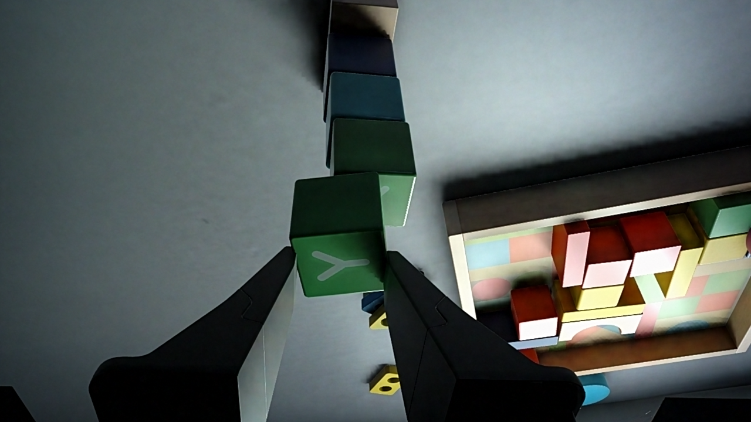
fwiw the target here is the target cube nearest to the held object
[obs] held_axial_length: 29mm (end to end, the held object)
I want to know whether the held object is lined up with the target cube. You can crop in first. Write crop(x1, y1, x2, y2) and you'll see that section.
crop(190, 80, 480, 370)
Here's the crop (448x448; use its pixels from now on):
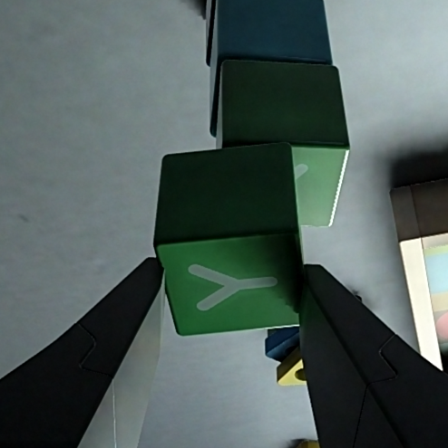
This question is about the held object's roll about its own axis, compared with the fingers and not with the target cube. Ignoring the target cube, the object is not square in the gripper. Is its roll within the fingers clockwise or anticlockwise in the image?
Anticlockwise
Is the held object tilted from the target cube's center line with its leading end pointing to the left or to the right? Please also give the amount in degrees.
right, 0.4°
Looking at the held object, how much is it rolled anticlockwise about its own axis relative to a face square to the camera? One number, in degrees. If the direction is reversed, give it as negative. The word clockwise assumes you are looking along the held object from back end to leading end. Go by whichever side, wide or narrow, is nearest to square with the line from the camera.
+7.4
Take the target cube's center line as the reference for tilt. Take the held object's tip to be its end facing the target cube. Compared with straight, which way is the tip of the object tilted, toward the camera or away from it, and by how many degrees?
Away from the camera, 7.7°
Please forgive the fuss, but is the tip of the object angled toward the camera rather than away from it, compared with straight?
No
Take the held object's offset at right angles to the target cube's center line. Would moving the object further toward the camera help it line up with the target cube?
No
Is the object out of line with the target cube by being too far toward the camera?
Yes
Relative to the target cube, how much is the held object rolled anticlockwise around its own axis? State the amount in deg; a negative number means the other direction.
+11.2
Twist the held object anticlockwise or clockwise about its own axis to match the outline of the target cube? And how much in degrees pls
clockwise, 11.2°
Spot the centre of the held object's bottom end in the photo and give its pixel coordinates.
[234, 195]
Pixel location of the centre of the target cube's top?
[280, 188]
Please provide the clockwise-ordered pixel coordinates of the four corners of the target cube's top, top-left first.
[221, 140], [352, 146], [333, 229], [215, 226]
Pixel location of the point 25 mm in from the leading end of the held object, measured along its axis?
[234, 272]
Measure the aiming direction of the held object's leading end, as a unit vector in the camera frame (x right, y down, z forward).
[-0.05, -0.65, 0.76]
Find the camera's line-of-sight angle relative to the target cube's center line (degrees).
47.3°
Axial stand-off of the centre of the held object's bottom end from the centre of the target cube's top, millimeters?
3 mm
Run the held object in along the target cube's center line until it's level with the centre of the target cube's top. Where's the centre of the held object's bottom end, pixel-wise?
[234, 187]
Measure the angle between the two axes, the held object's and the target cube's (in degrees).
7.7°
